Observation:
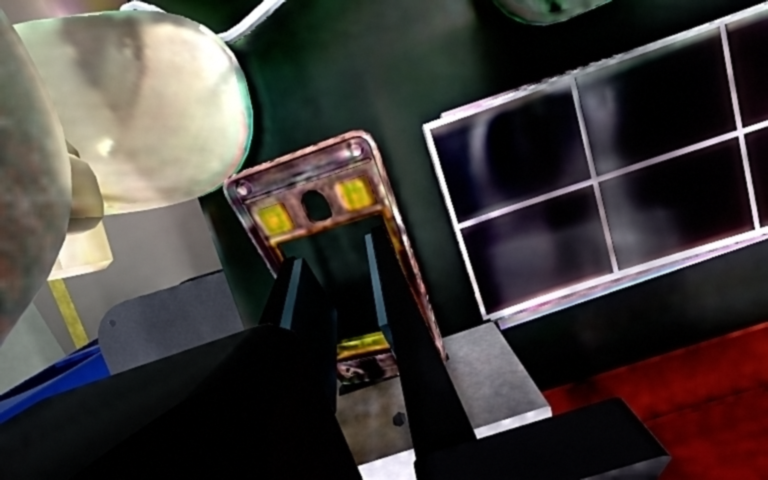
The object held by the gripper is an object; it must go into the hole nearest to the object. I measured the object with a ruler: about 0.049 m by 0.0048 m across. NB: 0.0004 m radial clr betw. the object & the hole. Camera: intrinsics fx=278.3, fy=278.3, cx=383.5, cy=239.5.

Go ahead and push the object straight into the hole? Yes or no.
No. Twist the object 9 degrees anticlockwise, as seen from its back end. Then slide it straight in.
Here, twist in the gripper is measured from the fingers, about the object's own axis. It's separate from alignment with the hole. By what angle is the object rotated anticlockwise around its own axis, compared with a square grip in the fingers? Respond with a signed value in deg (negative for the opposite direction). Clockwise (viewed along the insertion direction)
-9
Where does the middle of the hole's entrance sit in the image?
(392, 372)
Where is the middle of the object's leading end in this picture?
(392, 371)
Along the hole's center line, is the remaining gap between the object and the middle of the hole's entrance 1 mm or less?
yes
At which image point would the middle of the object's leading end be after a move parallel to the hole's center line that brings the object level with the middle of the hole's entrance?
(393, 372)
